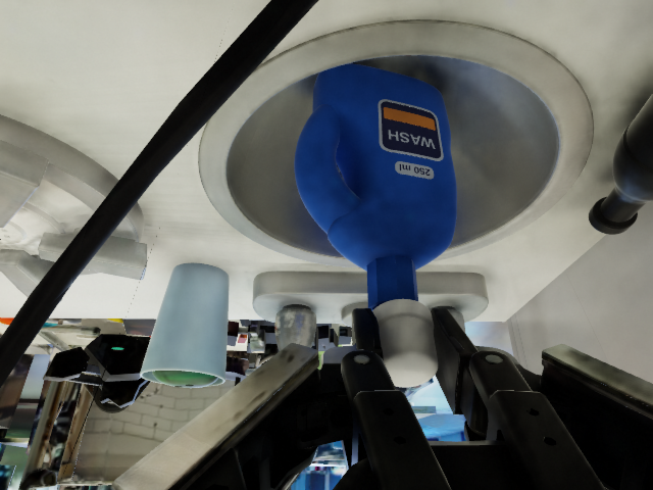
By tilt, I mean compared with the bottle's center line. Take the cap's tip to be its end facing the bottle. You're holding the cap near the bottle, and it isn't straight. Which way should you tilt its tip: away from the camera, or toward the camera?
toward

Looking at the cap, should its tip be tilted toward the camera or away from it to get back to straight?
toward

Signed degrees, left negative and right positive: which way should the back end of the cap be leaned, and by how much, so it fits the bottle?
-3.9°

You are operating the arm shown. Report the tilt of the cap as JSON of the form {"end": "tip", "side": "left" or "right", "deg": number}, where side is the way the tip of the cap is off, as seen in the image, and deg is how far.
{"end": "tip", "side": "left", "deg": 3.9}

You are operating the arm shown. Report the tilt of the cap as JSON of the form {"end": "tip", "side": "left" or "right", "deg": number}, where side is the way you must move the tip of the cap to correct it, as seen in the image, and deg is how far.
{"end": "tip", "side": "right", "deg": 3.9}

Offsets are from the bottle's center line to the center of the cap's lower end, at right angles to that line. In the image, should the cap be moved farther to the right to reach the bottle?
No

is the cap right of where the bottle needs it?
yes
